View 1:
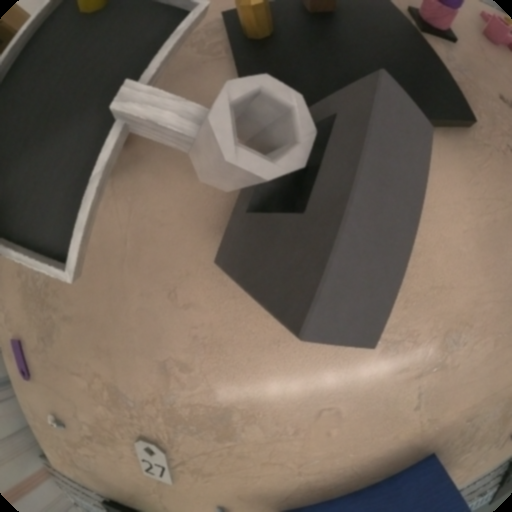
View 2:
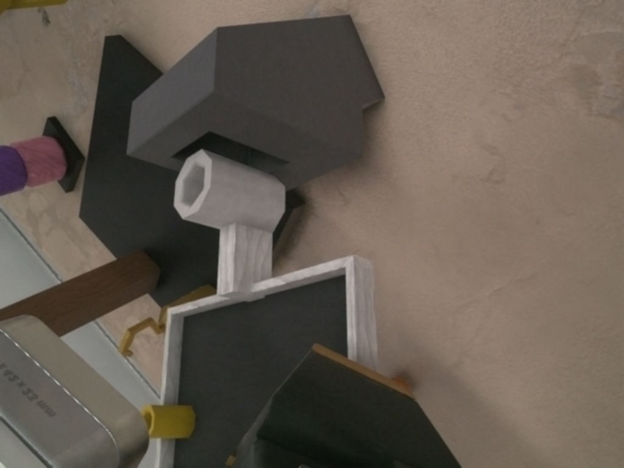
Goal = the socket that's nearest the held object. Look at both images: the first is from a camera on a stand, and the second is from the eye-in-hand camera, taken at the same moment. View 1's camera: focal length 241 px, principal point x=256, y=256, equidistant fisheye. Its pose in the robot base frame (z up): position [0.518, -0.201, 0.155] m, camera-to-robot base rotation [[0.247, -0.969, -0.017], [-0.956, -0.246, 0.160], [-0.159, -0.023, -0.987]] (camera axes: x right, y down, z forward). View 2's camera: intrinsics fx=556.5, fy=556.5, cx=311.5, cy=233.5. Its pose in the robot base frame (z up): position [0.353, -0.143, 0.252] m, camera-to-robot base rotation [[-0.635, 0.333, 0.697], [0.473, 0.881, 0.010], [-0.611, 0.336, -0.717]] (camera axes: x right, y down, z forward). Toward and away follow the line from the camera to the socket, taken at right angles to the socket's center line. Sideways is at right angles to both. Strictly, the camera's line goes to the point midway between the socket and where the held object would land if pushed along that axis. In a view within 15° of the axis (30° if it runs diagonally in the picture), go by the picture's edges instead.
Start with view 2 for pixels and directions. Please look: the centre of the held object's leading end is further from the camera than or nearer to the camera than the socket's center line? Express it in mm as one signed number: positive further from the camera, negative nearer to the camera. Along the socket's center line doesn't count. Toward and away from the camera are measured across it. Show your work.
View 2: leading end at x=232, y=167, socket at x=230, y=159
View 1: leading end at x=278, y=160, socket at x=283, y=169
Let g be the gap along the axis, d the offset away from view 2's camera, and s the offset to the right in view 2
s ≈ 0.7 mm
In view 2 it looks 3.5 mm out along the axis: 0.9 g + 0.44 d = 3.5
In view 1 it looks -2.1 mm across the axis (down is positive): -0.57 d + 0.82 s = -2.1
Solving: g = 1.6 mm, d = 4.7 mm
=> +4.7
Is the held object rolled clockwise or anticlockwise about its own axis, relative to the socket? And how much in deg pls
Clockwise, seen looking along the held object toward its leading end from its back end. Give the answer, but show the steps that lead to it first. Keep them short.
Across its leading end, its midline runs from x=194, y=153 to x=266, y=179
Matched to the socket, that would run from x=193, y=153 to x=266, y=179
So it's rolled about 1° clockwise
=> 1 deg clockwise
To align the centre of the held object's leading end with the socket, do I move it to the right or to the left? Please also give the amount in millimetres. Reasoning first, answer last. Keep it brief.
Leading end at x=232, y=167, socket at x=230, y=159
Gap along the axis ≈ 1.7 mm
Pushed straight in, it lands at x=232, y=164
Its miss has a component of 1.4 px to the right
Scale that way ≈ 2.12 px/mm
Offset = 1.4 / 2.12 = 0.7 mm
=> 0.7 mm left
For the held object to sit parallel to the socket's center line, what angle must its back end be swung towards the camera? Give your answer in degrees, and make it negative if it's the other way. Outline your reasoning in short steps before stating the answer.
If it were straight, the held object would be seen about 65° from end-on
It's seen about 64° from end-on
Its back end leans 65 - 64 = 1° nearer to the camera, so its leading end points further from the camera
=> -1
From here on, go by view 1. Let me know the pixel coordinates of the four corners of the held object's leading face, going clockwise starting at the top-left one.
x=263, y=154, x=319, y=127, x=304, y=171, x=251, y=184
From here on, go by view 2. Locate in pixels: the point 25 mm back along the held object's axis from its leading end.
x=229, y=216
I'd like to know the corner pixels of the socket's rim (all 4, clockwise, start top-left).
x=170, y=156, x=209, y=130, x=290, y=162, x=248, y=183
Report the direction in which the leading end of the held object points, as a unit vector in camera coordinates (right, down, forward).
[0.00, -0.95, 0.33]
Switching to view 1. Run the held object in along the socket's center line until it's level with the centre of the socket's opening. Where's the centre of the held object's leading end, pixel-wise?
x=282, y=162
